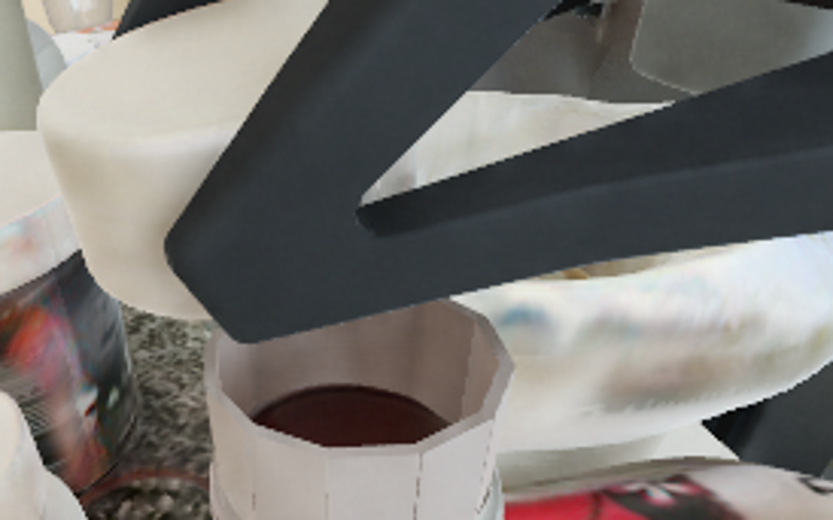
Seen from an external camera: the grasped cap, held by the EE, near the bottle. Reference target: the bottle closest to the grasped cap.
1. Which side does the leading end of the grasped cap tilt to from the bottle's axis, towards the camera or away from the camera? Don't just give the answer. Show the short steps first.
If it were straight, the grasped cap would be seen about 63° from end-on
It's seen about 58° from end-on
Its top leans 63 - 58 = 5° towards the camera, so its leading end points away from the camera
=> Away
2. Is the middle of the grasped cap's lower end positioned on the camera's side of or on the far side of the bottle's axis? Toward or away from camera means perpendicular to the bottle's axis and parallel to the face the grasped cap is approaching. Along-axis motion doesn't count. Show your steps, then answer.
Leading end at (239, 224), bottle at (345, 352)
Gap along the axis ≈ 12.9 mm
Pushed straight on, it lands at (247, 307)
Its miss has a component of 49.6 px away from the camera
Scale that way ≈ 4.62 px/mm
Offset = 49.6 / 4.62 = 10.7 mm
=> Far side
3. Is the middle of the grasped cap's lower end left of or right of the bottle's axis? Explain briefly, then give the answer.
Leading end at (239, 224), bottle at (345, 352)
Gap along the axis ≈ 12.9 mm
Pushed straight on, it lands at (247, 307)
Its miss has a component of 95.5 px left
Scale that way ≈ 8.13 px/mm
Offset = 95.5 / 8.13 = 11.7 mm
=> Left
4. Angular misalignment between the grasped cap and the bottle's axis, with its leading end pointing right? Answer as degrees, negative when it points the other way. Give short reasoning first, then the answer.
Leading end at (239, 224)
20 mm back along its center line: (214, 67)
If it were straight, that would be at (223, 60)
The difference has a component of 8.2 px left
At about 9.53 px/mm, that's 8.2 / 9.53 = 0.9 mm
Its top leans asin(0.9 / 20) = 3° that way, so its leading end points right
=> 3
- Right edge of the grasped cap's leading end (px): (412, 200)
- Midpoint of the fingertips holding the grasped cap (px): (143, 207)
